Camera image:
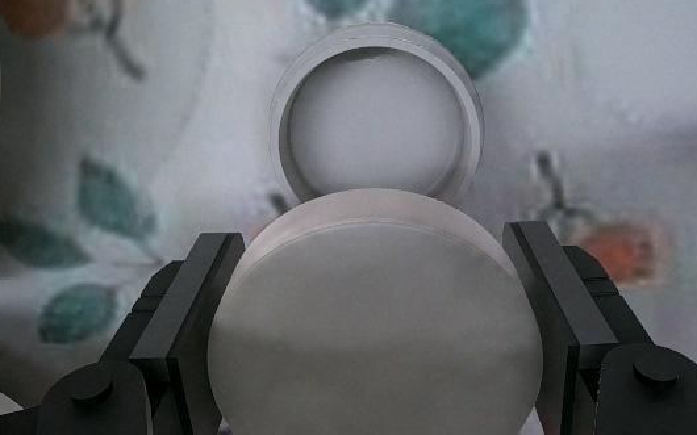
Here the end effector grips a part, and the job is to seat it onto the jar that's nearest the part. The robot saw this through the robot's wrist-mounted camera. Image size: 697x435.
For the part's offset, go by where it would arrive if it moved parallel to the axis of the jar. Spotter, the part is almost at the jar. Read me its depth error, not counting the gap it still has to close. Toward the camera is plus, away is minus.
-26.0 mm

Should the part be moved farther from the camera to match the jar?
No

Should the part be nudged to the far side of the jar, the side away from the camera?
No

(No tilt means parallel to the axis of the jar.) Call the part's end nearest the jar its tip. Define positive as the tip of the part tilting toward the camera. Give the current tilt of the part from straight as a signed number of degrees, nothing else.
7

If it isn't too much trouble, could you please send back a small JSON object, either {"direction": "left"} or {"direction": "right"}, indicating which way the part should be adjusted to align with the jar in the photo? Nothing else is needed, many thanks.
{"direction": "left"}

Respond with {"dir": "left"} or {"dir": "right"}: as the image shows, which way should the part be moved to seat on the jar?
{"dir": "left"}
